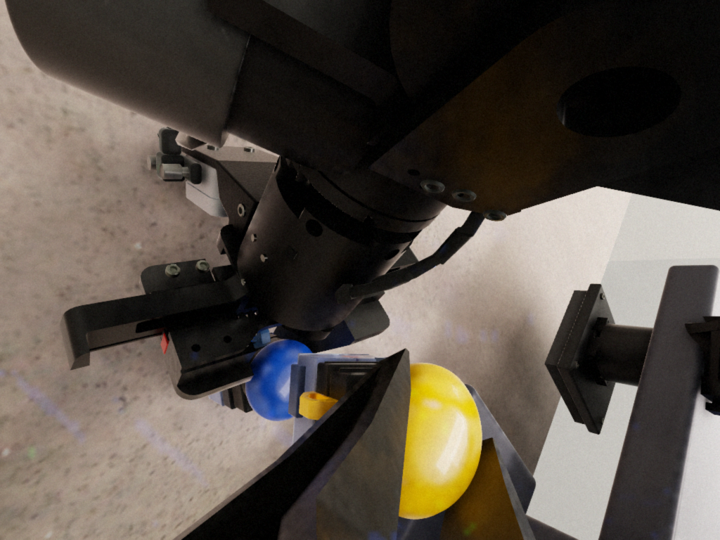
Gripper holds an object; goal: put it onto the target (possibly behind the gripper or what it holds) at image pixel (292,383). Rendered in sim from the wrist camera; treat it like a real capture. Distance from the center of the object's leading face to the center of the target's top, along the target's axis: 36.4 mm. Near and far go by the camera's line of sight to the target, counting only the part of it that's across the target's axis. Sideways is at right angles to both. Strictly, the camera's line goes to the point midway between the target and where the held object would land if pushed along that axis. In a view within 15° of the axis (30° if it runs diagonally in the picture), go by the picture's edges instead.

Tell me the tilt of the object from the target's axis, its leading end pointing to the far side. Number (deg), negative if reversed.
13
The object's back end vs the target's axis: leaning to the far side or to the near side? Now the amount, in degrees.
13 deg to the near side
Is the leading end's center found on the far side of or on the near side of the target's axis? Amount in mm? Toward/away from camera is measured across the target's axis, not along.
4.0 mm to the near side
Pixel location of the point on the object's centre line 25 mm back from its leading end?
(357, 411)
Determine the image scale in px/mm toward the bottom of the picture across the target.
2.1
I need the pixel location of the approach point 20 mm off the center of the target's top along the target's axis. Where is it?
(315, 392)
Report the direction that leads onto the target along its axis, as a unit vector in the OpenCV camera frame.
[-0.65, 0.02, 0.76]
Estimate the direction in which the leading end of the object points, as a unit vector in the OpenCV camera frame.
[-0.49, 0.13, 0.86]
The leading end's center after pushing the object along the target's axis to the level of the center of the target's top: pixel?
(285, 382)
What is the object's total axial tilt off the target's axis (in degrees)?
13
